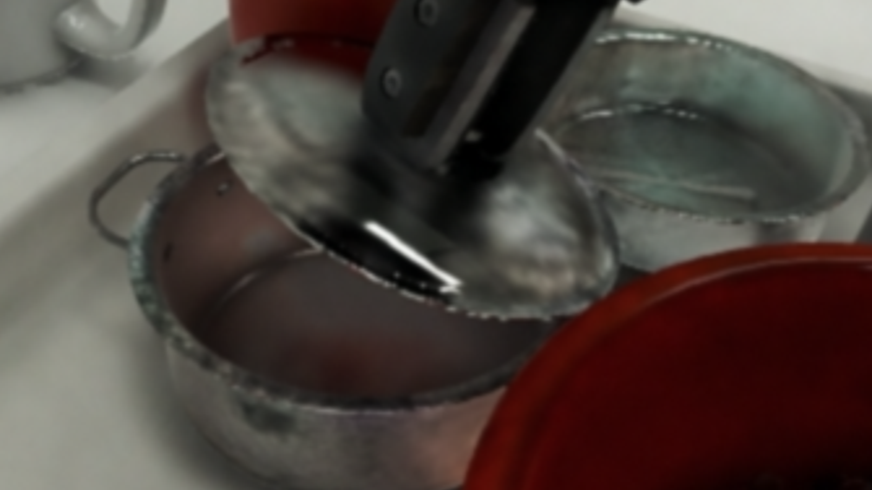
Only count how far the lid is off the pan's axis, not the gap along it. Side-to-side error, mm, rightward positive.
11 mm
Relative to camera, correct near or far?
Near
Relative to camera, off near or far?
Far
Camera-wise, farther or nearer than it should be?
Farther
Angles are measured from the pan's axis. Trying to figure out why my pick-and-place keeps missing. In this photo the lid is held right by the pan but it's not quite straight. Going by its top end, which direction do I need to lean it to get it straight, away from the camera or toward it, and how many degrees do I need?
Toward the camera, 3.6°
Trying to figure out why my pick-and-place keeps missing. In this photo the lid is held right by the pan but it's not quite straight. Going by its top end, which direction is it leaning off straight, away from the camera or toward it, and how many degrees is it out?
Away from the camera, 3.6°
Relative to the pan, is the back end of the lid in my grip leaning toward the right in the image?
Yes
